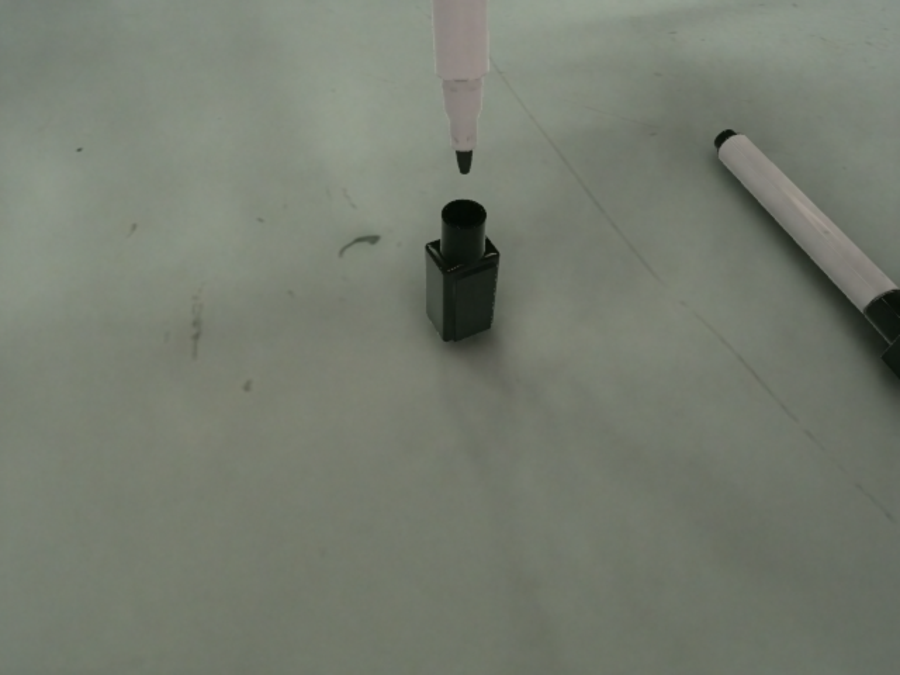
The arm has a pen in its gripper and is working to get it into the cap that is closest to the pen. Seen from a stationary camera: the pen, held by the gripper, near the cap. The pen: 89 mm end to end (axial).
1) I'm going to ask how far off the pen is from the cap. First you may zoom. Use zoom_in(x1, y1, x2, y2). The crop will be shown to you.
zoom_in(330, 40, 580, 290)
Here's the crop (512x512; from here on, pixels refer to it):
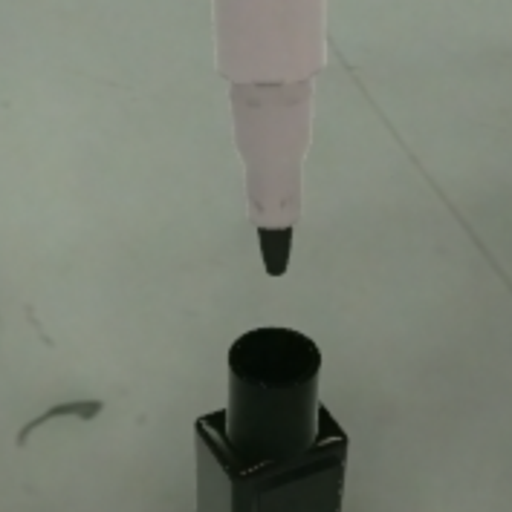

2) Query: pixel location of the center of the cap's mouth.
(274, 356)

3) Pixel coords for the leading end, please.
(276, 273)

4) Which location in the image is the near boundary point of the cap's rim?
(273, 382)

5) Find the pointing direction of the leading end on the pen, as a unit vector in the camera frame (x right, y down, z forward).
[0.04, 0.77, 0.63]

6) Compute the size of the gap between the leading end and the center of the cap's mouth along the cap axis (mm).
9.9 mm

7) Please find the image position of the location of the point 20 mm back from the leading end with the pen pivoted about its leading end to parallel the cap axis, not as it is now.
(285, 67)

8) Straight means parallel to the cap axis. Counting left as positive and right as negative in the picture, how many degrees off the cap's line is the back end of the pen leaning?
4°

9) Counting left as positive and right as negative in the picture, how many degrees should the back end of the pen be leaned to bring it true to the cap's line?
-4°

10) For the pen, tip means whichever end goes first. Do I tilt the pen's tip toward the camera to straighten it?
No.

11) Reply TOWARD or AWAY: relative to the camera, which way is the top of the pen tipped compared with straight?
AWAY
